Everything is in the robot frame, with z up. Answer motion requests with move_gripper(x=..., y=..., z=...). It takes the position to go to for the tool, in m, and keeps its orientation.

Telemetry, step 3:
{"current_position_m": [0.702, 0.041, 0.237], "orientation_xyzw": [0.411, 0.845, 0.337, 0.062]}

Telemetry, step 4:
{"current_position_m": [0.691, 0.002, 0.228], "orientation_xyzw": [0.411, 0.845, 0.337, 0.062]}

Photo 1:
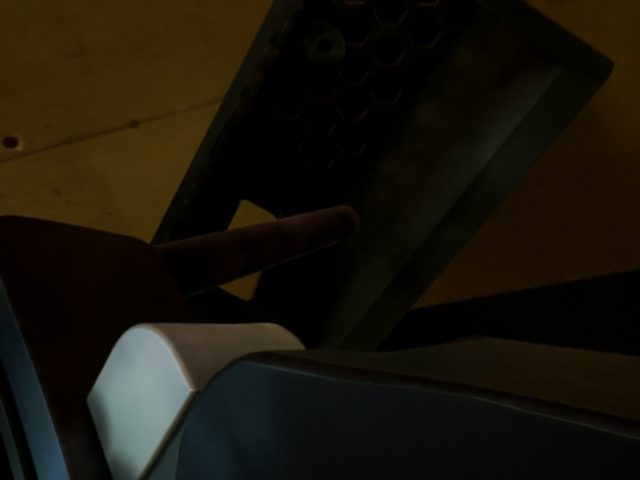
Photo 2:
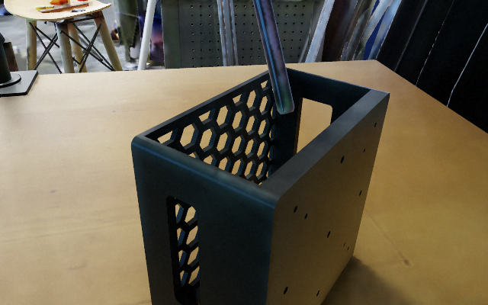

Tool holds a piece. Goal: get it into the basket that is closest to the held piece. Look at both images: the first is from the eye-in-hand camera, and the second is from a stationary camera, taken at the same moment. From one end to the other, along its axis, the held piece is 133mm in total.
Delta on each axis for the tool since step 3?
[-0.011, -0.039, -0.009]
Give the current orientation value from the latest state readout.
[0.411, 0.845, 0.337, 0.062]
